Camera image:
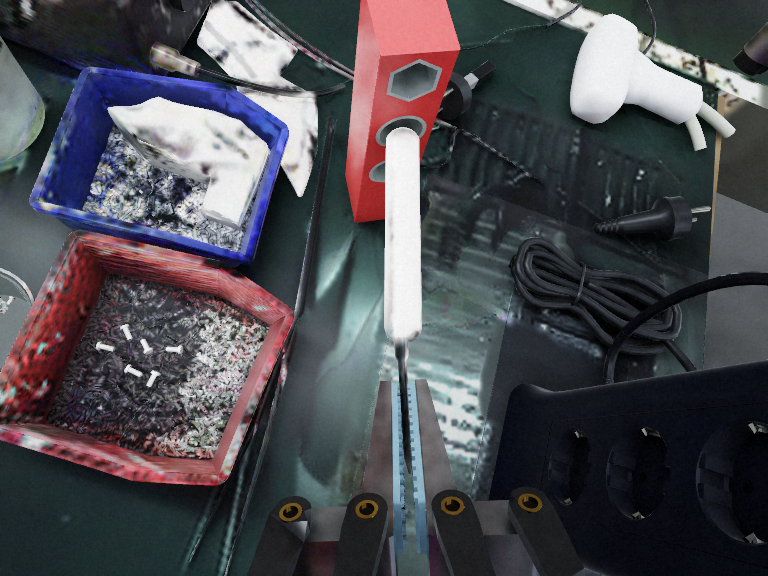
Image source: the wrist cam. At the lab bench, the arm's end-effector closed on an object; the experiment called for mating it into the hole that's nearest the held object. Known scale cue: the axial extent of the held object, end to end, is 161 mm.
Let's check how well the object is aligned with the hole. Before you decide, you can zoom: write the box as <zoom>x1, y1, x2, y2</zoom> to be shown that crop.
<zoom>320, 80, 500, 260</zoom>
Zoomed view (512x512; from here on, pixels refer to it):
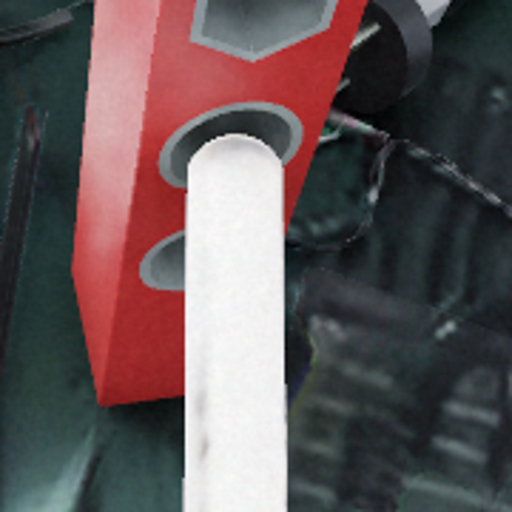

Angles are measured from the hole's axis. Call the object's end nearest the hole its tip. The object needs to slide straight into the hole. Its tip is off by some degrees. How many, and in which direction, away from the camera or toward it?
5.9 degrees, away from the camera.

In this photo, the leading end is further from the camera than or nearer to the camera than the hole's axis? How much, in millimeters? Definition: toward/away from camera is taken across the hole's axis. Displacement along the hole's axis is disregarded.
Nearer, 1 mm

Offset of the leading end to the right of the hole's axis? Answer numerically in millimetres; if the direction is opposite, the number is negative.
0

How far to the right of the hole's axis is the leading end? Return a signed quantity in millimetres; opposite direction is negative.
0
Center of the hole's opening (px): x=230, y=149
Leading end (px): x=234, y=157
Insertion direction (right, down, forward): [-0.20, -0.94, 0.28]
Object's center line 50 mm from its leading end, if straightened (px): x=296, y=409
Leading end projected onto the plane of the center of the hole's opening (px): x=230, y=144
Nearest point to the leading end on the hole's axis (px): x=233, y=162
